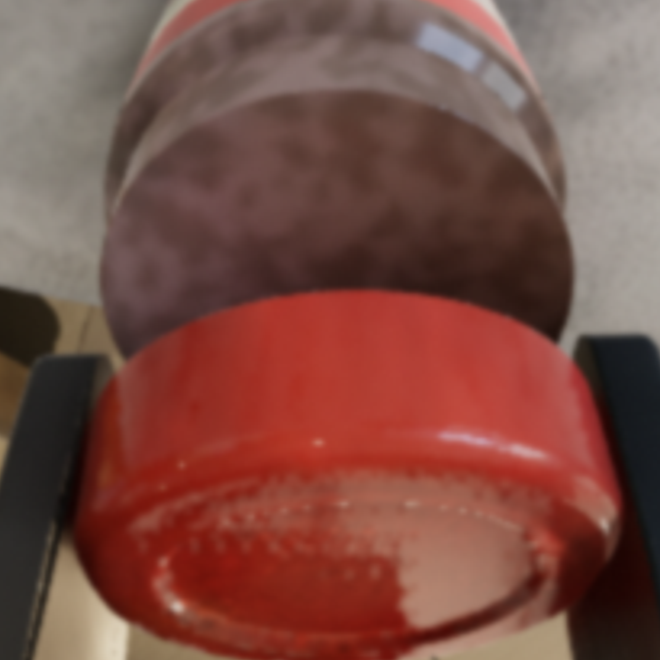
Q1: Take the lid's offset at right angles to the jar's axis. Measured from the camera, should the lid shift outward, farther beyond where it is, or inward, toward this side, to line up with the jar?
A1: Inward
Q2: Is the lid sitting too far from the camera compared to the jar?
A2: Yes
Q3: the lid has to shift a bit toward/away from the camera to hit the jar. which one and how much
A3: toward, 11.8 mm
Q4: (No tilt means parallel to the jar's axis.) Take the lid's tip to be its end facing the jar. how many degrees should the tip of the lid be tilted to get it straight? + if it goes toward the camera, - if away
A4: -10°
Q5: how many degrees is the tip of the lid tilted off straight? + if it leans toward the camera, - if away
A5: +10°
